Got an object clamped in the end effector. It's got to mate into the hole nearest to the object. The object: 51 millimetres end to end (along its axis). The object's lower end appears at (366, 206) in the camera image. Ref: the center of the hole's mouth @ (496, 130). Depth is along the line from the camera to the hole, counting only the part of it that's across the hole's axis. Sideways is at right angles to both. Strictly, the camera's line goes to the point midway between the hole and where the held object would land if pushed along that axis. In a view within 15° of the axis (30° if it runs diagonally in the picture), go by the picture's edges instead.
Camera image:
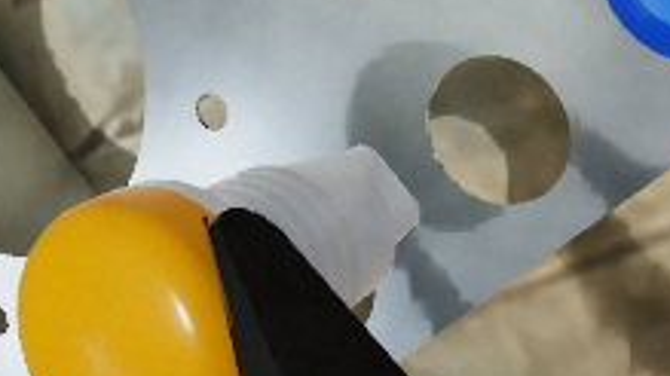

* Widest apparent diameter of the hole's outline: 158 px
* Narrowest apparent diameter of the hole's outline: 137 px
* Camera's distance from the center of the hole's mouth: 19.0 cm
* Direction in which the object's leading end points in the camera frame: [0.58, -0.14, 0.80]
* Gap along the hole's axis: 30.3 mm
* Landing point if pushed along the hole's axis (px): (468, 145)
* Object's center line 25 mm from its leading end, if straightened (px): (256, 273)
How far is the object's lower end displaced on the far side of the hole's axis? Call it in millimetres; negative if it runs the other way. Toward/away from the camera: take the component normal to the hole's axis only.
5.0
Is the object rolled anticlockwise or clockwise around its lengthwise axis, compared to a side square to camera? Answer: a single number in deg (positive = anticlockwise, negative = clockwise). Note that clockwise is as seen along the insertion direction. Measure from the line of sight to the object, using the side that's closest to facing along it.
11
